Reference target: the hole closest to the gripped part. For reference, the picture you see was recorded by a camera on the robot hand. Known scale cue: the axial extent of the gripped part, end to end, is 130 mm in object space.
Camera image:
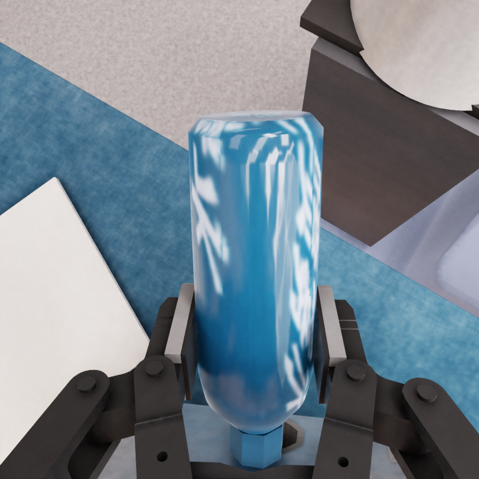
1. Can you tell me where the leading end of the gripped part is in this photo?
(256,447)

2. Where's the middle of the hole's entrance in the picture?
(271,433)

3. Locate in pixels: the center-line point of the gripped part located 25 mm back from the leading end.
(256,396)

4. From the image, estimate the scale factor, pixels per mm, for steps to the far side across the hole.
1.3

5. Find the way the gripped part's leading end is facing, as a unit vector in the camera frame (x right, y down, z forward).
[0.01, 0.94, 0.35]

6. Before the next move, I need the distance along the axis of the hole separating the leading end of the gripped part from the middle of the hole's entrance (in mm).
3

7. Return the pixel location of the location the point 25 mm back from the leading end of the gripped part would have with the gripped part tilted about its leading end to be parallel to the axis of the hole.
(257,388)

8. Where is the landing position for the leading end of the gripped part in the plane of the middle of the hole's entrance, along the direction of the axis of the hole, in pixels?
(256,454)

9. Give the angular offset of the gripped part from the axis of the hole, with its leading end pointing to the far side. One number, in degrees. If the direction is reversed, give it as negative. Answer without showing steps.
12

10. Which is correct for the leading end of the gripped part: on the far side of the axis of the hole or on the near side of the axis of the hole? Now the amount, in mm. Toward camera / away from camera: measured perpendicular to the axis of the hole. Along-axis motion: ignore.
15 mm to the near side

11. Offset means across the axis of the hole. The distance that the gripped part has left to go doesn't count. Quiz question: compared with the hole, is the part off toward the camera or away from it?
Toward it
